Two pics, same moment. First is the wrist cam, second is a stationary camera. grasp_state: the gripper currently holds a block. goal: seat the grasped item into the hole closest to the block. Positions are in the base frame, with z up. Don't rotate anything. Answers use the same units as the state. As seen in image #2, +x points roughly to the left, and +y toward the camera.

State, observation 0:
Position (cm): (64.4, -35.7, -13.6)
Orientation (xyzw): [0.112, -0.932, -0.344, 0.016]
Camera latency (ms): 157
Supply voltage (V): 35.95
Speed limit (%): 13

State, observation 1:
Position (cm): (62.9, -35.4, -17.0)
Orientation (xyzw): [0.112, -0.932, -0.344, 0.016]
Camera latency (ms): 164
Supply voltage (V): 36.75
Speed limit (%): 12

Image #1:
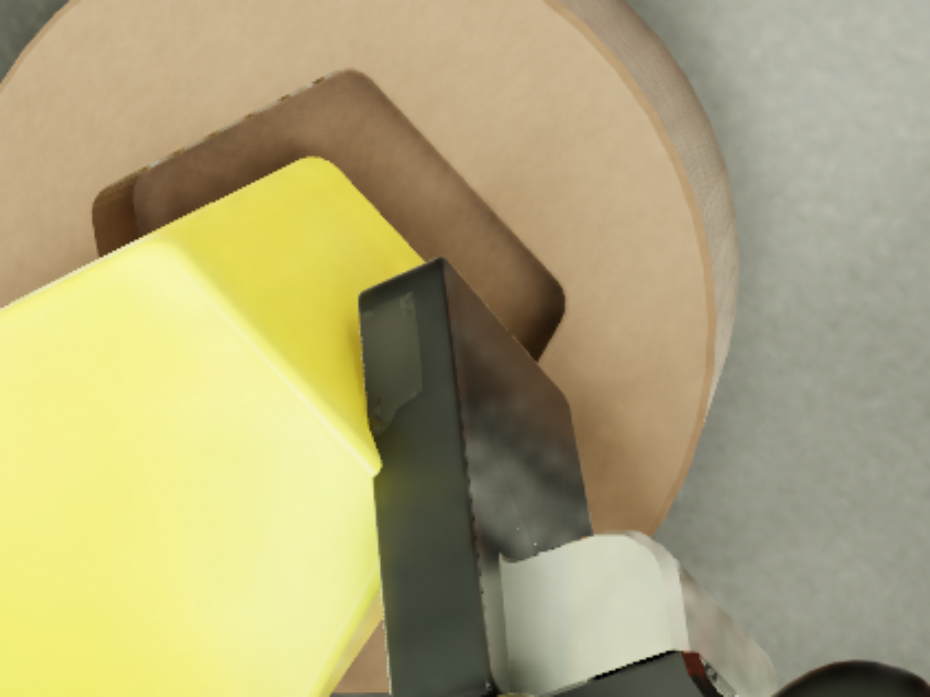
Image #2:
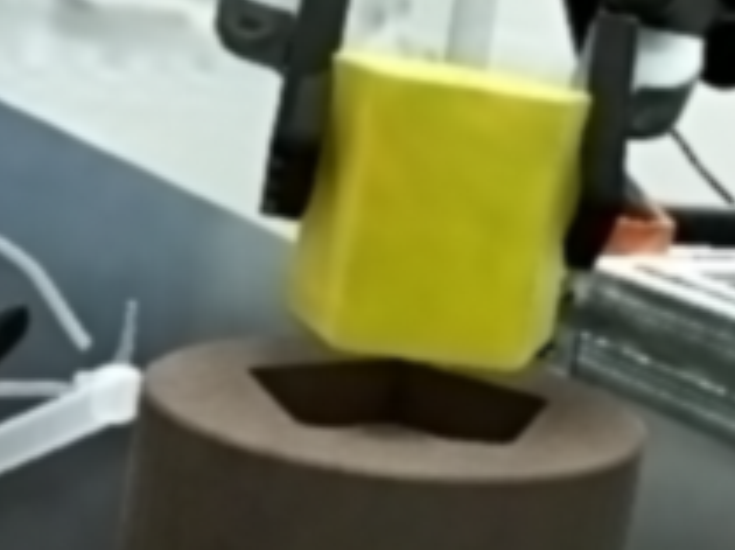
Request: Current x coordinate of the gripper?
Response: 62.9 cm
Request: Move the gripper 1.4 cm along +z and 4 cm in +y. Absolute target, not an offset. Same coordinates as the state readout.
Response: (62.9, -31.4, -15.6)
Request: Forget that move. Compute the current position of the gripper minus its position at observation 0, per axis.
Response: (-1.5, 0.3, -3.4)
